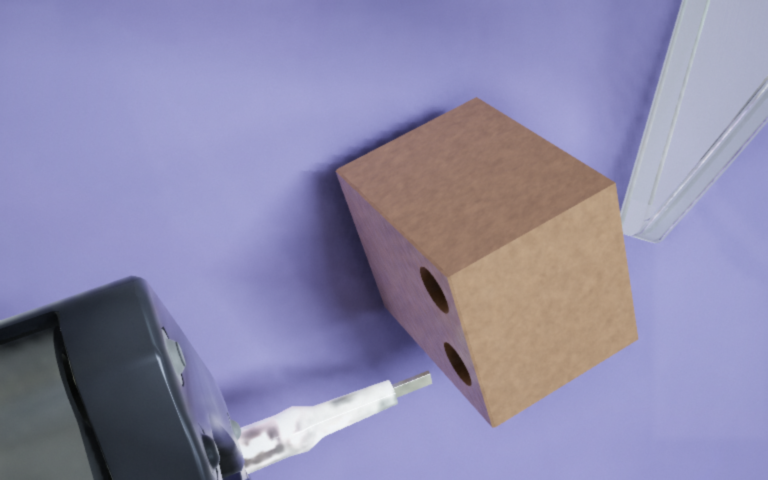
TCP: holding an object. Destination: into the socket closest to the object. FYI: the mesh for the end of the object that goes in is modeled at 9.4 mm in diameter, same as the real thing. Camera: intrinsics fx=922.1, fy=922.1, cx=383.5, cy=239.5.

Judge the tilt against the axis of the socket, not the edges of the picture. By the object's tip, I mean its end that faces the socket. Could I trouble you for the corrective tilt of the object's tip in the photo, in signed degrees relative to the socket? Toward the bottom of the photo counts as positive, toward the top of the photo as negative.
-8.6°
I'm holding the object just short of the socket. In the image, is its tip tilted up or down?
Down
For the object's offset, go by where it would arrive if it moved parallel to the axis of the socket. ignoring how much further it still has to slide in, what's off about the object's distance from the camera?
it's too far
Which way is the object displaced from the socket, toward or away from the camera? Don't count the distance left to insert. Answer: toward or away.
away
